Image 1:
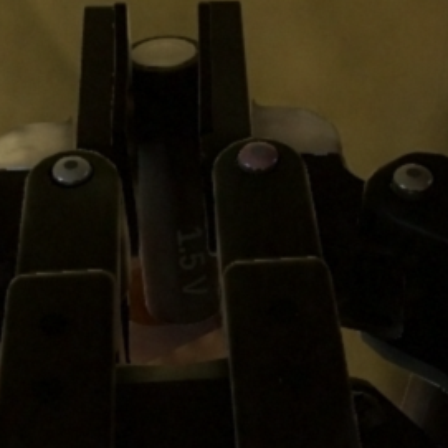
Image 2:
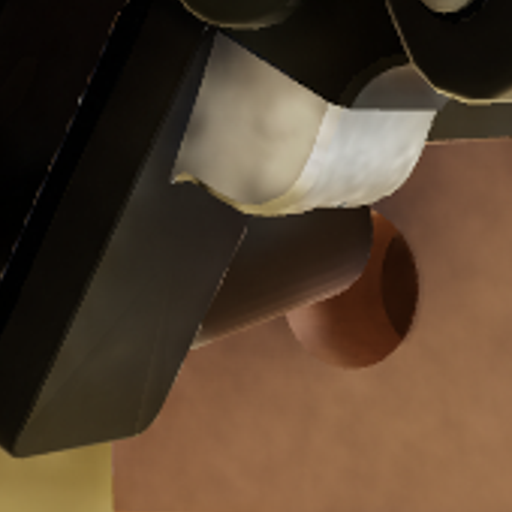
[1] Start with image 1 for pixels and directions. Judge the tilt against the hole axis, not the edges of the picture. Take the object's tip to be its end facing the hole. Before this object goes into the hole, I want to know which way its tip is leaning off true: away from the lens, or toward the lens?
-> Toward the lens
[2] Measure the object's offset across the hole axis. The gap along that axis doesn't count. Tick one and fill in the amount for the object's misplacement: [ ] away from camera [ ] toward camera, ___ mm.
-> Toward camera, 4 mm
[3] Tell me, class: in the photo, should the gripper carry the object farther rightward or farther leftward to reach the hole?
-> It should carry it farther leftward.
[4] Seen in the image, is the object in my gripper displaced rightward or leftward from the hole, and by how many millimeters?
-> Rightward, 6 mm
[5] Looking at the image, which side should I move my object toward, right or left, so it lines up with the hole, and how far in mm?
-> Left, 6 mm
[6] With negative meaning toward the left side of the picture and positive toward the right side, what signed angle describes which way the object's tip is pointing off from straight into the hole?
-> +6°
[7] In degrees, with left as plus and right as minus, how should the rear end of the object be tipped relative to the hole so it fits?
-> -6°
